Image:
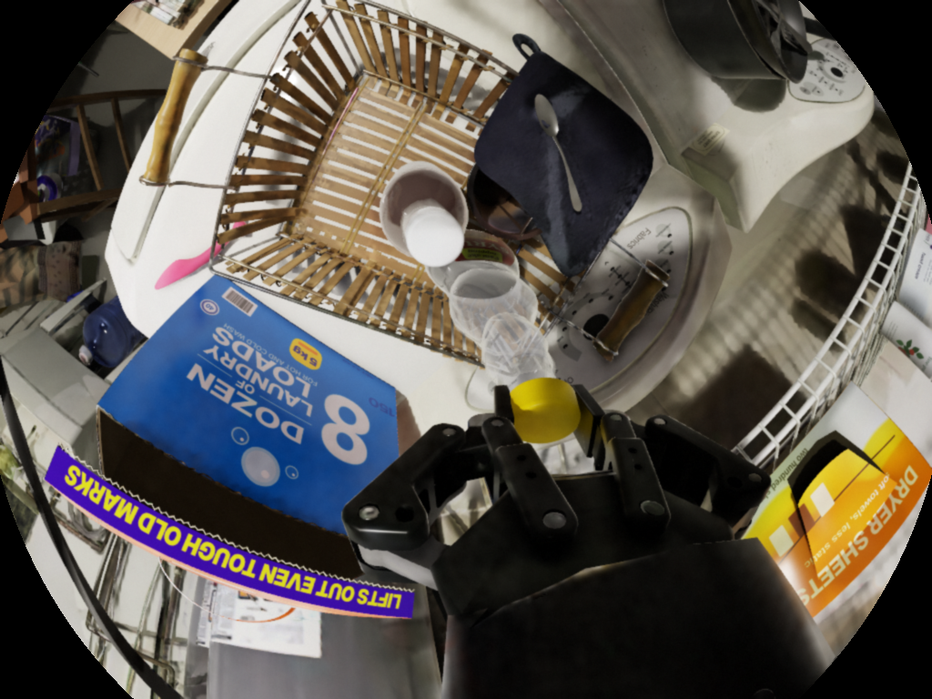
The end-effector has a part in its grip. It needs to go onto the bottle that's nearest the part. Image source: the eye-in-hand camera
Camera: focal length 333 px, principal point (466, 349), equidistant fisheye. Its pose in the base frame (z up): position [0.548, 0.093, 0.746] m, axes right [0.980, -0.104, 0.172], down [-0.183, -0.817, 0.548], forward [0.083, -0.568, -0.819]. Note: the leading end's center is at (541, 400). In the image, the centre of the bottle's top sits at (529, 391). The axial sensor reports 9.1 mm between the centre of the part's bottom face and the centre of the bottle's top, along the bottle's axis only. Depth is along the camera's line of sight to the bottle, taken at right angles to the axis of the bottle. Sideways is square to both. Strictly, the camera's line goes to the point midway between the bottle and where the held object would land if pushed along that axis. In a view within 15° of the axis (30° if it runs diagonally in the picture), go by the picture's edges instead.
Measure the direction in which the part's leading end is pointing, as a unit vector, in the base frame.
[0.20, 0.11, -0.97]

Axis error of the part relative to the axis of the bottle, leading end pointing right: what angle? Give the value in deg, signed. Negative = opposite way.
+13

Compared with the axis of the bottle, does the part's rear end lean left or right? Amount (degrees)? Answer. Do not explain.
13 deg left

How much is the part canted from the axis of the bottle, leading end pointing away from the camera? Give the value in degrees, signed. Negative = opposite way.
-2

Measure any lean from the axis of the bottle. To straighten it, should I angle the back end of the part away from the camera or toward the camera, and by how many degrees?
Toward the camera, 2 degrees

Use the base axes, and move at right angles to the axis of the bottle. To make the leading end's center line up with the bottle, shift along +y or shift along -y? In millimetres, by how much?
0.6 mm -y

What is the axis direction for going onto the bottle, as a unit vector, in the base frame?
[0.00, 0.00, -1.00]

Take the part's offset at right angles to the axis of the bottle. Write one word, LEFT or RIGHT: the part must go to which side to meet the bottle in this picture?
LEFT

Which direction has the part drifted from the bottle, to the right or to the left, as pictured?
It has drifted to the right.

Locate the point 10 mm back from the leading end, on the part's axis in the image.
(543, 416)

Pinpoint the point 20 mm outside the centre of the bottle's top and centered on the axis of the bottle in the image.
(542, 418)

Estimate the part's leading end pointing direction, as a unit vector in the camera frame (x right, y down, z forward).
[0.01, -0.66, 0.75]

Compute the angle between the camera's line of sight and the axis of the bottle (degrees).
46

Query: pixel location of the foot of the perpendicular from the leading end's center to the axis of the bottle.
(535, 402)

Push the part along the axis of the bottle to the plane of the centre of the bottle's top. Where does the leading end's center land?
(535, 389)

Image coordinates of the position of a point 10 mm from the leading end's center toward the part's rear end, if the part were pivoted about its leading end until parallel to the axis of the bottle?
(548, 414)

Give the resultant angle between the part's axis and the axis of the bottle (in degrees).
13
